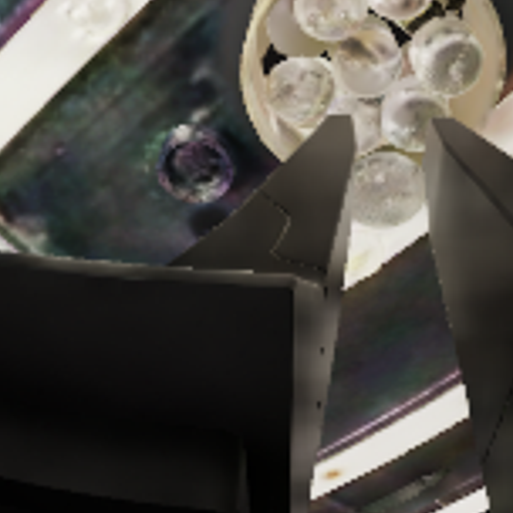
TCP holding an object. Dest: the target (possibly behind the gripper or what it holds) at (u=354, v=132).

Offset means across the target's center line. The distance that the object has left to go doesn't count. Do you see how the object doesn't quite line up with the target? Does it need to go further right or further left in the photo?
It needs to go further left.
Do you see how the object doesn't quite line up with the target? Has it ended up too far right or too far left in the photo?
It's ended up too far right.
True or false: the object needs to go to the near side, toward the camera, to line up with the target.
False
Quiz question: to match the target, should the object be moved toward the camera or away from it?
Away from it
